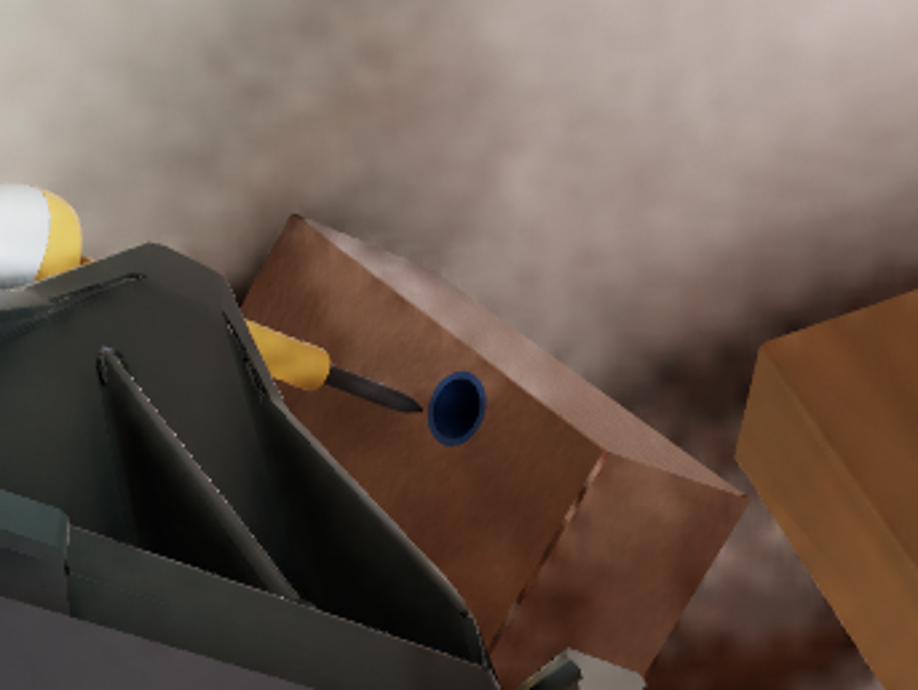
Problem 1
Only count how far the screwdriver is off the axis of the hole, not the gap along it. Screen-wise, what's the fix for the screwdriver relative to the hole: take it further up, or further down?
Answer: Take it further up on the screen.

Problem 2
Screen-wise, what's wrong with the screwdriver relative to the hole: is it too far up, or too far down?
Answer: It's too far down on the screen.

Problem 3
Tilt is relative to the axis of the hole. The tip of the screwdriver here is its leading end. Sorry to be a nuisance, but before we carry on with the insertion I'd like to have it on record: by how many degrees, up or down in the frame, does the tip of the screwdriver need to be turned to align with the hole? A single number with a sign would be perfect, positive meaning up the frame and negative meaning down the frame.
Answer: +2°

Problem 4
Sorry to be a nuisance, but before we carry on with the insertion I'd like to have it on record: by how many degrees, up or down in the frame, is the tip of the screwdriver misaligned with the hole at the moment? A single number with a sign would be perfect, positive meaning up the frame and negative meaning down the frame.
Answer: -2°

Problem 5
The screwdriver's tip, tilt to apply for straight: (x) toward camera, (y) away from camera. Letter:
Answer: y

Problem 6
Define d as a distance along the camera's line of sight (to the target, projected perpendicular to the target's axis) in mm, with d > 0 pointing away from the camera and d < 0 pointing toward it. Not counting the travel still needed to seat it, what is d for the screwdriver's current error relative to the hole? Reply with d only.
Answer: 2

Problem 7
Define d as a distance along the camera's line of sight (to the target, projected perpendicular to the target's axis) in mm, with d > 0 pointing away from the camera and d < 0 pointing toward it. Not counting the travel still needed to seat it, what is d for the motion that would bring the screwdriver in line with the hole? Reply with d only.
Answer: -2
